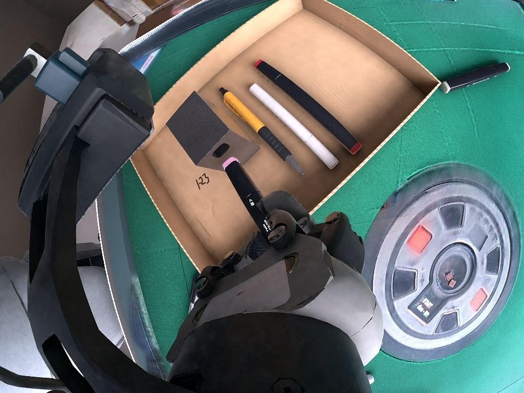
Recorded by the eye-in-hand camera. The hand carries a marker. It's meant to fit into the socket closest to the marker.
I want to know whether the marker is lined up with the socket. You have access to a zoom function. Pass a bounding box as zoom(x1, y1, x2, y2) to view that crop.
zoom(170, 100, 270, 200)
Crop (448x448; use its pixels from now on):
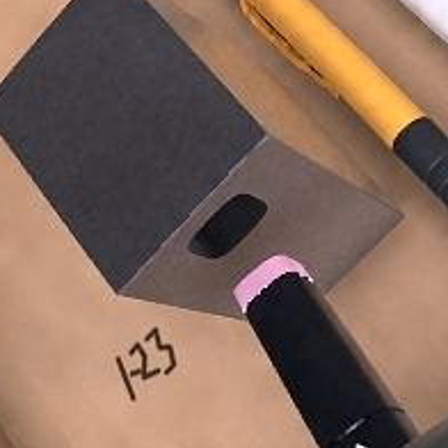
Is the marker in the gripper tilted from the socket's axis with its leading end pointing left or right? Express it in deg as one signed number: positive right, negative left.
+7
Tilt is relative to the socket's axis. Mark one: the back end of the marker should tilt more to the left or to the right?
right
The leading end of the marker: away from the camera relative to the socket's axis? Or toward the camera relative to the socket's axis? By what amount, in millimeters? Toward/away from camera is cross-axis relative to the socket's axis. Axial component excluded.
Away, 3 mm
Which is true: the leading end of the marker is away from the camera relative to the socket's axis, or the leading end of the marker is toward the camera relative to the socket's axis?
Away
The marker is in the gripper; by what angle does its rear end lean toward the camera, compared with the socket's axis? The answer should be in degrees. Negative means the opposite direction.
+4
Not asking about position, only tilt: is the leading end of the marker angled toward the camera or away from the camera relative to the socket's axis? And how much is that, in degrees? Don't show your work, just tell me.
Away, 4 degrees
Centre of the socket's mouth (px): (228, 227)
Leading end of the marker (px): (266, 276)
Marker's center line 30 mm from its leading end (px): (346, 403)
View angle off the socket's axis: 63 degrees
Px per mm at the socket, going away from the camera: 2.4
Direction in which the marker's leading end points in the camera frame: [-0.52, -0.81, 0.27]
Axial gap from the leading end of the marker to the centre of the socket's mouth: 11 mm
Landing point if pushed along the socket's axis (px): (231, 235)
